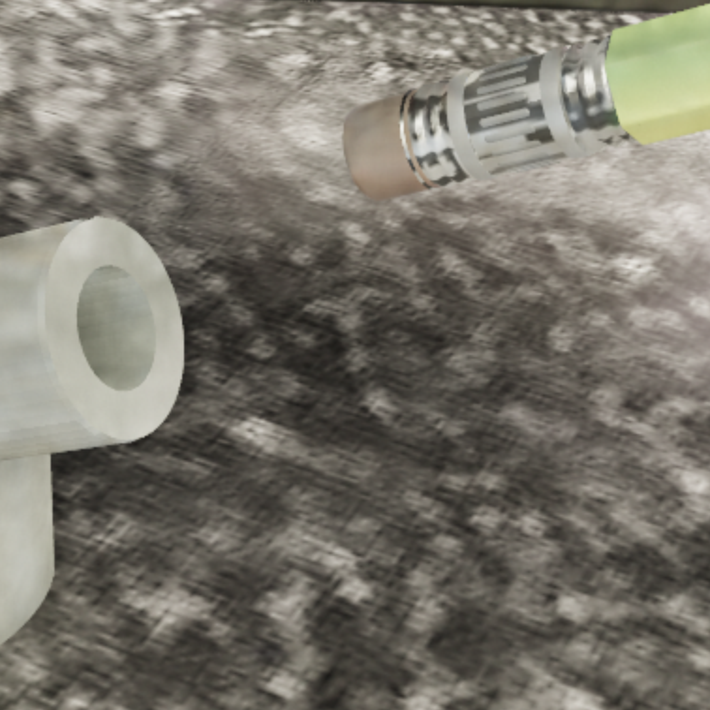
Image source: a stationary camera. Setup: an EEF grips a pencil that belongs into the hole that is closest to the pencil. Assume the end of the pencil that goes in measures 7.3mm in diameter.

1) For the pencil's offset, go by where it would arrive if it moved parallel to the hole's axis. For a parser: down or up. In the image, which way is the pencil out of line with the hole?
up

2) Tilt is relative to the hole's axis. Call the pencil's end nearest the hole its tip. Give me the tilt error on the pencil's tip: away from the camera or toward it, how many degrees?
Toward the camera, 3°
